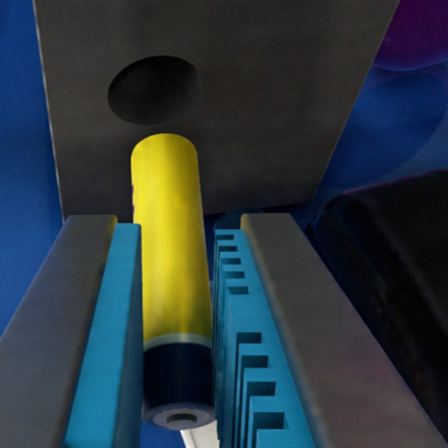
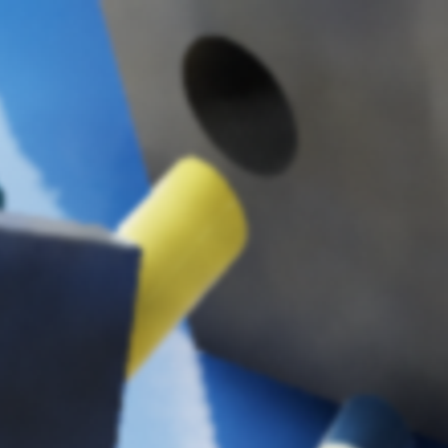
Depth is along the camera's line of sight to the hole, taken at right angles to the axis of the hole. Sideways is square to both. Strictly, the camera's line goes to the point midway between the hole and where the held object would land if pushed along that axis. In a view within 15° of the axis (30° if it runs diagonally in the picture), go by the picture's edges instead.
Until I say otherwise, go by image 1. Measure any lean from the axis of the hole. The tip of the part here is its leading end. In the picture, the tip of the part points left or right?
right
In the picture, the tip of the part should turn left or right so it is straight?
left
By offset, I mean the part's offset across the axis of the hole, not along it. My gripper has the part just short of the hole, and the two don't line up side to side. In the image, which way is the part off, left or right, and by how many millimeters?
Left, 0.6 mm
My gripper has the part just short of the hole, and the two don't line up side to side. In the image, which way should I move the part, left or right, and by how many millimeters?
Right, 0.6 mm
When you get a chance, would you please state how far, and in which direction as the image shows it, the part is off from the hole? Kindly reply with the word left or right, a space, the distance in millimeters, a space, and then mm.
left 0.6 mm
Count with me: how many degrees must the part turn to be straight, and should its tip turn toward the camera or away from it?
4.3 degrees, toward the camera.
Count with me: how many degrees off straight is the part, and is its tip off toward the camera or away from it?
4.3 degrees, away from the camera.
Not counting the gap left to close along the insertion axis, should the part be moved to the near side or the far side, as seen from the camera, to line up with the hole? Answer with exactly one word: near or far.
near
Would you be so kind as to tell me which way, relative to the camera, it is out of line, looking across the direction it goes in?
Away from the camera
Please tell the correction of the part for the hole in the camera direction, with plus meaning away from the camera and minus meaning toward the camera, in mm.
-4.0 mm
